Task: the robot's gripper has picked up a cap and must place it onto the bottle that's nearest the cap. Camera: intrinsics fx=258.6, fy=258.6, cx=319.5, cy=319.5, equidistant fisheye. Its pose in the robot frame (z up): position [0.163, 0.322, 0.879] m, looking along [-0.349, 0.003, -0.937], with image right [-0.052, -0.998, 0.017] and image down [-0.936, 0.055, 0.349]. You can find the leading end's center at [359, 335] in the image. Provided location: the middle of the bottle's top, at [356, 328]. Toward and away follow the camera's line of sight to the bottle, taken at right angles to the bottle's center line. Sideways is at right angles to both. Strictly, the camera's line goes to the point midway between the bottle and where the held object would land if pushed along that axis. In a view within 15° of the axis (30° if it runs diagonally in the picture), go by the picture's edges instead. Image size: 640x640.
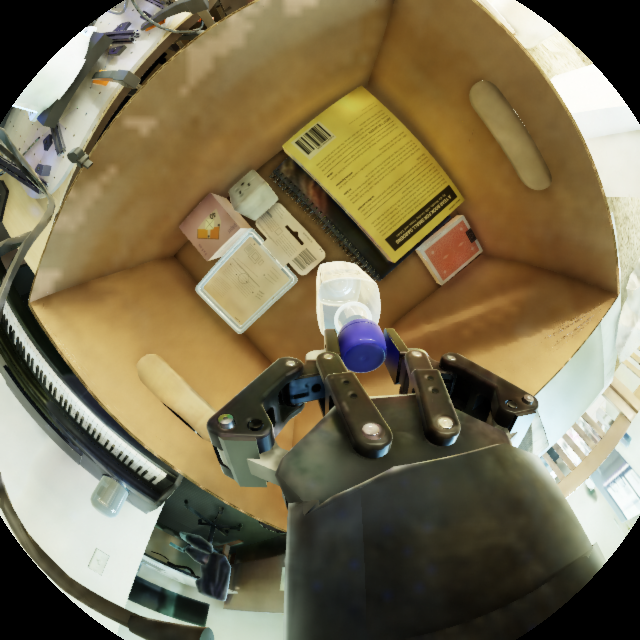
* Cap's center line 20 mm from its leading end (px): [363, 356]
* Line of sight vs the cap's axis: 39.8°
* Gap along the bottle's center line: 31.5 mm
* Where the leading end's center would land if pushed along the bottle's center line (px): [353, 319]
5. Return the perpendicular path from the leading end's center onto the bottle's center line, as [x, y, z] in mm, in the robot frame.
[-7.4, -2.2, 0.0]
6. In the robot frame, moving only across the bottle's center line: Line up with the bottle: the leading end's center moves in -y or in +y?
-y
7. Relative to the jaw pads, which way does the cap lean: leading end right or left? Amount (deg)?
Right, 0.4°
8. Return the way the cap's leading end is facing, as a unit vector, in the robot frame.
[0.26, -0.02, -0.97]
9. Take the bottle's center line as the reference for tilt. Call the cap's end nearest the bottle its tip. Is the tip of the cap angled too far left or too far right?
Too far right
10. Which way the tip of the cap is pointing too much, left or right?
It points too much to the right.
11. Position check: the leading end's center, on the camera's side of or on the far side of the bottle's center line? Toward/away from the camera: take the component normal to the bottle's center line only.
Camera's side
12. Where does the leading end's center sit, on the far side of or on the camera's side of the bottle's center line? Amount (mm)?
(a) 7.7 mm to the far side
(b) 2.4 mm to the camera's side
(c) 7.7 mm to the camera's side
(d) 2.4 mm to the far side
c
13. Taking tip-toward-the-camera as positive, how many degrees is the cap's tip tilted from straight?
13.6 degrees
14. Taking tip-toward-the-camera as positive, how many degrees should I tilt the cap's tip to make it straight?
-13.6 degrees
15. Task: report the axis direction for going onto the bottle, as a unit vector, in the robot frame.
[0.00, 0.00, -1.00]
